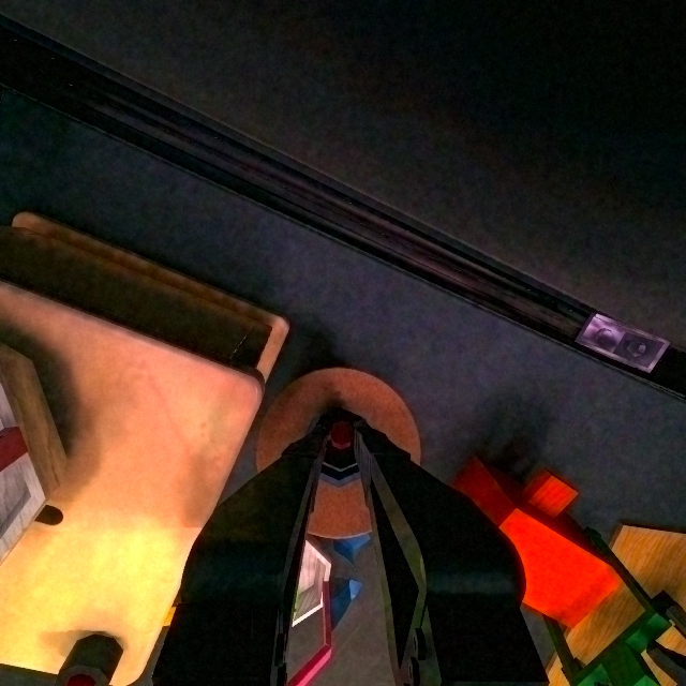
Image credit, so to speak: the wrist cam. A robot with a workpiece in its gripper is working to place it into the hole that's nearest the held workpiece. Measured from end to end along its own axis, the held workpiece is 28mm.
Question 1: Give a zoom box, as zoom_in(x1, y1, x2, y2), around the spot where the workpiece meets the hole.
zoom_in(300, 380, 420, 500)
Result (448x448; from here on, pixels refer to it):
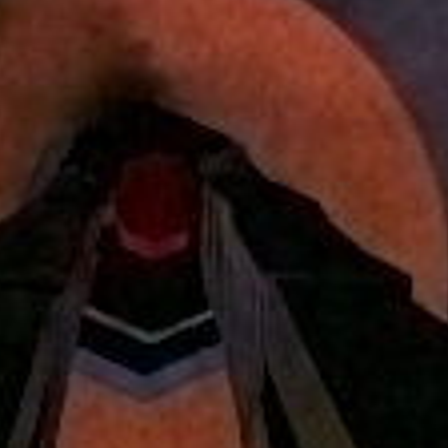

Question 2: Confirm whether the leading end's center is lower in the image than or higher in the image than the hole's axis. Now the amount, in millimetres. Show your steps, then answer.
Leading end at (150, 232), hole at (145, 246)
Gap along the axis ≈ 1.3 mm
Pushed straight in, it lands at (149, 233)
Its miss has a component of 13.1 px up in the image
Scale that way ≈ 8.32 px/mm
Offset = 13.1 / 8.32 = 1.6 mm
Answer: 1.6 mm higher

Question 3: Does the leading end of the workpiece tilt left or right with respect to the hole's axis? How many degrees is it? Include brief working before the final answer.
Leading end at (150, 232)
20 mm back along its center line: (155, 208)
If it were straight, that would be at (156, 216)
The difference has a component of 1.8 px left
At about 9.0 px/mm, that's 1.8 / 9.0 = 0.2 mm
Its tail end leans asin(0.2 / 20) = 1° that way, so its leading end points right
Answer: 1 degree right

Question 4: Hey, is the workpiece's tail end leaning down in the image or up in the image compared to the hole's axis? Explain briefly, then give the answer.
Leading end at (150, 232)
20 mm back along its center line: (155, 208)
If it were straight, that would be at (156, 216)
The difference has a component of 8.5 px up in the image
At about 9.35 px/mm, that's 8.5 / 9.35 = 0.9 mm
Its tail end leans asin(0.9 / 20) = 3° that way, so its leading end points down in the image
Answer: up

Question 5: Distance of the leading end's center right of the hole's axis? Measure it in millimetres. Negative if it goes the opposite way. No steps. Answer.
0.5
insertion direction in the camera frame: [-0.04, 0.35, 0.94]
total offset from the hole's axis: 1.7 mm
